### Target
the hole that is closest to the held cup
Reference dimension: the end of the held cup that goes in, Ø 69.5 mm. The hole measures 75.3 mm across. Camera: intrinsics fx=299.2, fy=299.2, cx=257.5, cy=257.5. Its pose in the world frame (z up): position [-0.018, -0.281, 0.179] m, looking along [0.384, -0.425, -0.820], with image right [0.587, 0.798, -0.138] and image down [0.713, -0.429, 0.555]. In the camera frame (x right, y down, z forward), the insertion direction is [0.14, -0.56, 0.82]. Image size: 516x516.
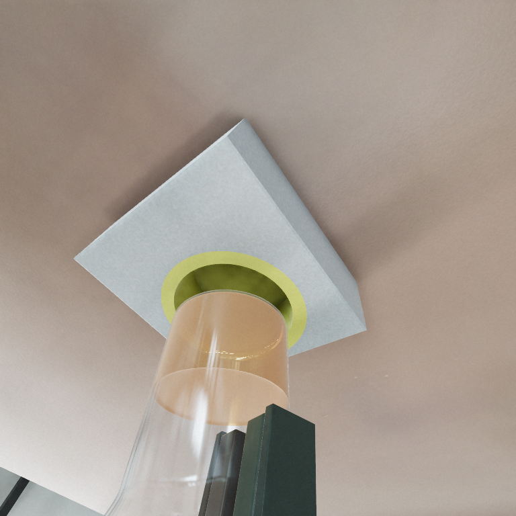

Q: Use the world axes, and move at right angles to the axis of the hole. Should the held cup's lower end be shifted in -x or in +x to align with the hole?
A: -x
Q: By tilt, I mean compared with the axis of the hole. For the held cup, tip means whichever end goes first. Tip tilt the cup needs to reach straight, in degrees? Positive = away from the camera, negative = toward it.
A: +6°
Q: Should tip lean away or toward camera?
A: away
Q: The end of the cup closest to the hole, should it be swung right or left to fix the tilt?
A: It should be swung right.
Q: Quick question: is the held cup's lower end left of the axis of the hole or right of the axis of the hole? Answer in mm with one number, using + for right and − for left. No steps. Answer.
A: 0.9
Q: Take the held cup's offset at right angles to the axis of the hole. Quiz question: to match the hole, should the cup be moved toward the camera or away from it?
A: Toward it
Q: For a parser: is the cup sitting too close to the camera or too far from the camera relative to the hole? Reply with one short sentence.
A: It is too far from the camera.
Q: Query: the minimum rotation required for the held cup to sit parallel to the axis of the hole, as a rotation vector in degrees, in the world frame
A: [0, -10, 0]
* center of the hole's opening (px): (232, 313)
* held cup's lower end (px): (230, 323)
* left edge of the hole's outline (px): (174, 296)
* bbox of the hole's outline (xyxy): [173, 263, 292, 352]
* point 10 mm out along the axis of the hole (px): (228, 324)
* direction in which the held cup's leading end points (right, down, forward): [0.04, -0.67, 0.74]
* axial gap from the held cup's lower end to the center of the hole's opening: 5.0 mm
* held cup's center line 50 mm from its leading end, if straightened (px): (208, 399)
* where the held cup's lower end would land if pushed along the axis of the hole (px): (232, 317)
